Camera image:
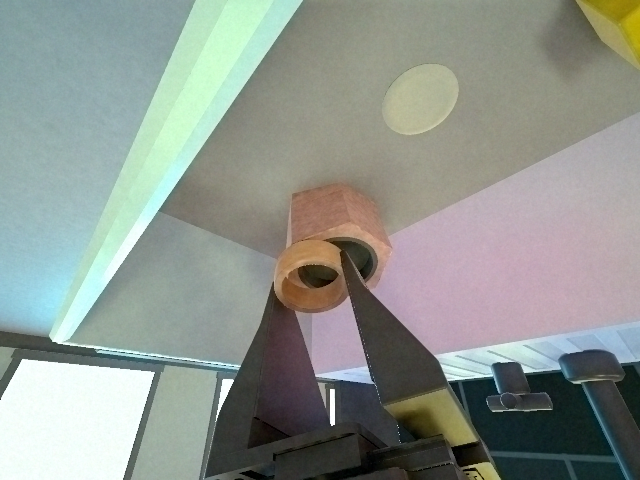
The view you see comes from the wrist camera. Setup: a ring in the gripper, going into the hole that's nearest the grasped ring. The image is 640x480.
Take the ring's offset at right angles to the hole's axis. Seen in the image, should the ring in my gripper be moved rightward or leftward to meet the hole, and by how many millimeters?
Rightward, 14.7 mm
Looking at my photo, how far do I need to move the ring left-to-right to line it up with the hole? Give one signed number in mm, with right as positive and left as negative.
+14.7 mm
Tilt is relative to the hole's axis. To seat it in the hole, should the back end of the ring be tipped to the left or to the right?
right
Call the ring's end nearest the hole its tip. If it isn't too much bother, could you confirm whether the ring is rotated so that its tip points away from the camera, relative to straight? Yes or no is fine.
Yes
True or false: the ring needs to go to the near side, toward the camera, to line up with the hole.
False
